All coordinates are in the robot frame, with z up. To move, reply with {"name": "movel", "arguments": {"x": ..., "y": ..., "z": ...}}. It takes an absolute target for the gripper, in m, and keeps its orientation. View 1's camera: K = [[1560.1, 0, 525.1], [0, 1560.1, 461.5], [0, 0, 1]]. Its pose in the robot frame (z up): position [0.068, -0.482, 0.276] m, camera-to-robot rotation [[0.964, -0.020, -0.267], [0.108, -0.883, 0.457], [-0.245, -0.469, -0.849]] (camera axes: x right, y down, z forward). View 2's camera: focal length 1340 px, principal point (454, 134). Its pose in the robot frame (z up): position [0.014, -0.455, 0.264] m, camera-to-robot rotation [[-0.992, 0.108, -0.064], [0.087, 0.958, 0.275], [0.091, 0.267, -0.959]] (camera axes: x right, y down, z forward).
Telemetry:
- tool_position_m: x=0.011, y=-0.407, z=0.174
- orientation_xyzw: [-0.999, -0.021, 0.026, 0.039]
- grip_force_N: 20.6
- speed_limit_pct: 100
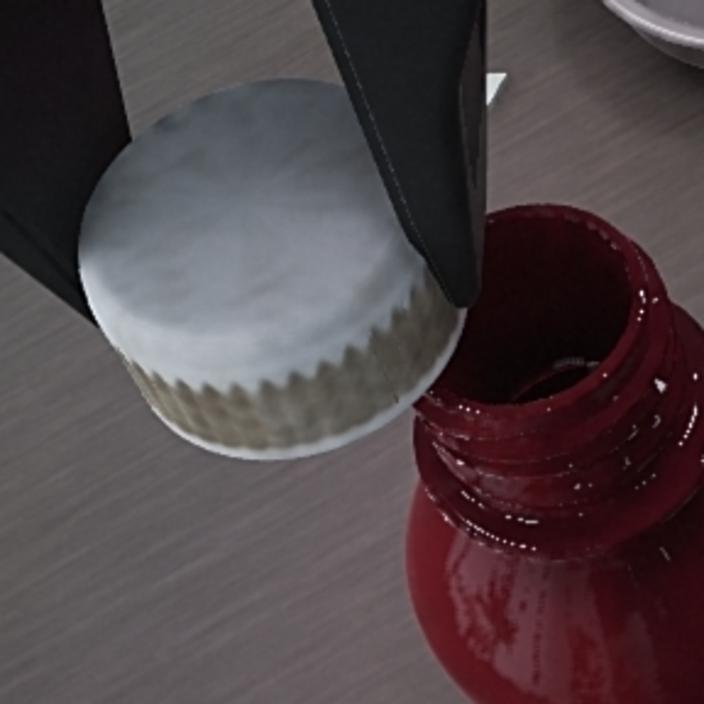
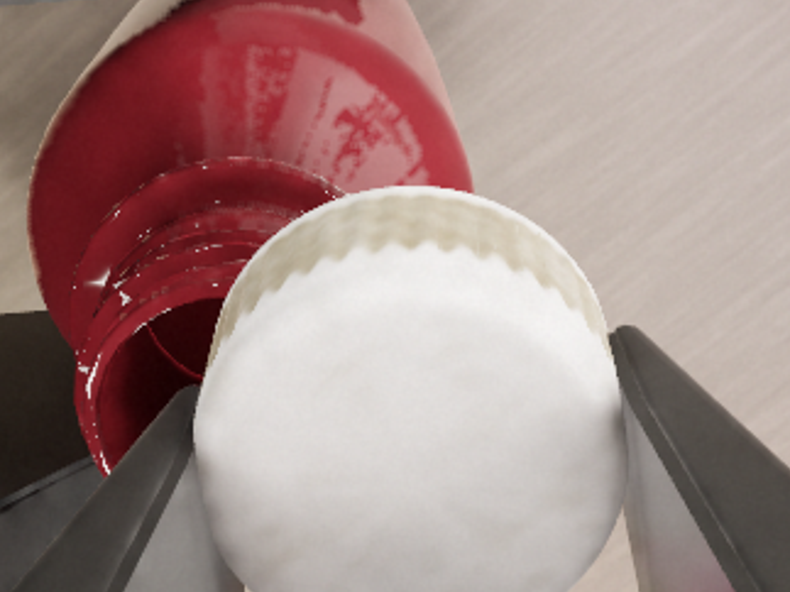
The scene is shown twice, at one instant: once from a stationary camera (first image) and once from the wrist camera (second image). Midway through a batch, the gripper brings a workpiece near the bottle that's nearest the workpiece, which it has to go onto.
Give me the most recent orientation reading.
[-0.999, -0.021, 0.026, 0.039]
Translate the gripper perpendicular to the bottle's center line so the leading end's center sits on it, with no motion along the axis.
{"name": "movel", "arguments": {"x": 0.027, "y": -0.399, "z": 0.174}}
